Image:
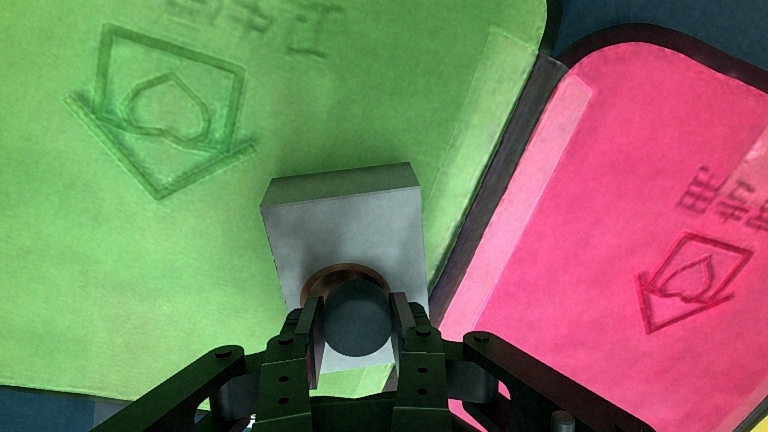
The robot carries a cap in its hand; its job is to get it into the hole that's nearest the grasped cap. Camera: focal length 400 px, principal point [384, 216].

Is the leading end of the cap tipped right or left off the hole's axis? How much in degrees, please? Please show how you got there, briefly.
Leading end at [356, 306]
10 mm back along its center line: [357, 319]
If it were straight, that would be at [357, 321]
The difference has a component of 0.1 px left
At about 2.32 px/mm, that's 0.1 / 2.32 = 0.0 mm
Its rear end leans asin(0.0 / 10) = 0° that way
So: 0°
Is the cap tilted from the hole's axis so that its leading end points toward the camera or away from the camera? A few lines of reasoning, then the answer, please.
Leading end at [356, 306]
10 mm back along its center line: [357, 319]
If it were straight, that would be at [357, 321]
The difference has a component of 2.1 px toward the camera
At about 1.8 px/mm, that's 2.1 / 1.8 = 1.2 mm
Its rear end leans asin(1.2 / 10) = 7° that way, so its leading end points away from the camera
So: away
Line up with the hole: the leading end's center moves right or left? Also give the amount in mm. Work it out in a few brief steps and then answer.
Leading end at [356, 306], hole at [346, 301]
Gap along the axis ≈ 3.5 mm
Pushed straight in, it lands at [356, 301]
Its miss has a component of 10.2 px right
Scale that way ≈ 2.17 px/mm
Offset = 10.2 / 2.17 = 4.7 mm
So: left, 4.7 mm
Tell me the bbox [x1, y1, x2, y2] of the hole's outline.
[307, 269, 383, 330]
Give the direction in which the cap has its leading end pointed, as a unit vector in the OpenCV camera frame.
[-0.09, -0.34, 0.94]
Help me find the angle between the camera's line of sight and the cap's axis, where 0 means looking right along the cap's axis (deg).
32°
